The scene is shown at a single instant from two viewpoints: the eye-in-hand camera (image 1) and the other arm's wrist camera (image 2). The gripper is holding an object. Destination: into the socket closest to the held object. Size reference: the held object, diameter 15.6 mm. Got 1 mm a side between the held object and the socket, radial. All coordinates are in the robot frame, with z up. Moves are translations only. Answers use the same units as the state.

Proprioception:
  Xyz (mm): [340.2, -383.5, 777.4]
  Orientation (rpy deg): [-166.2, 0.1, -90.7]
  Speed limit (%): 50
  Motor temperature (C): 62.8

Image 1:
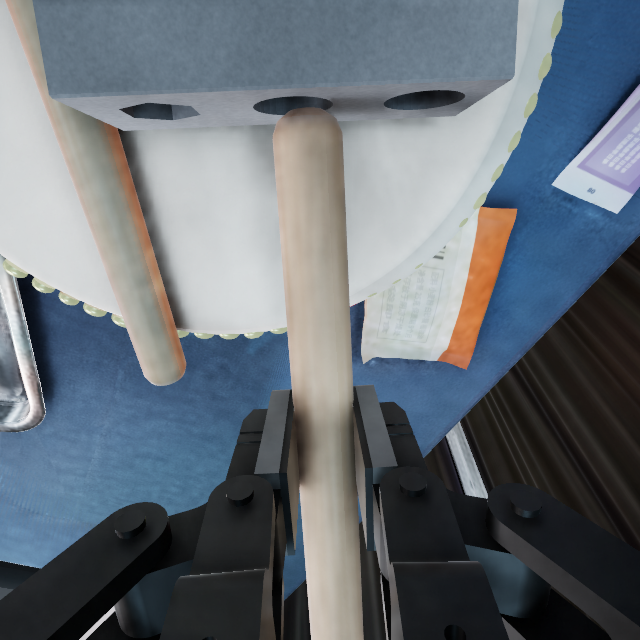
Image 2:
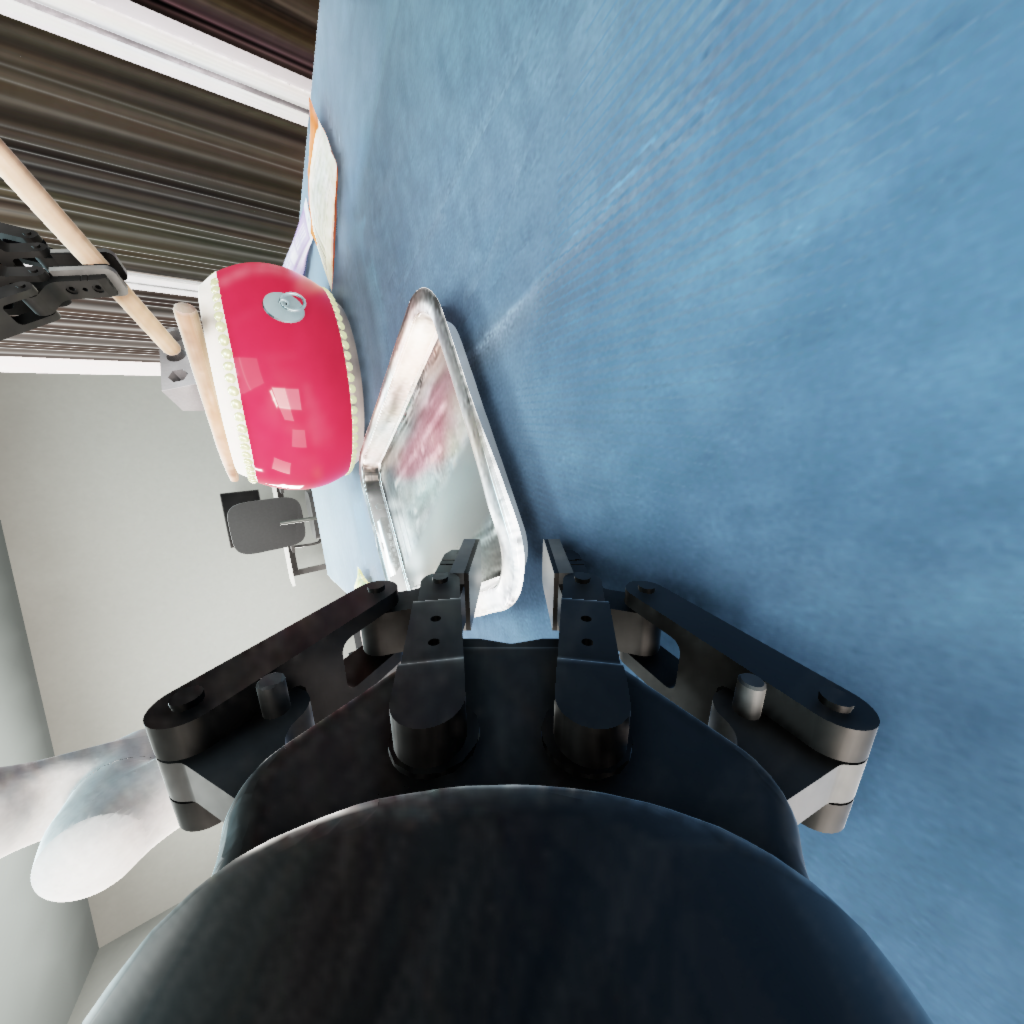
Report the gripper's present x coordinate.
340.2 mm
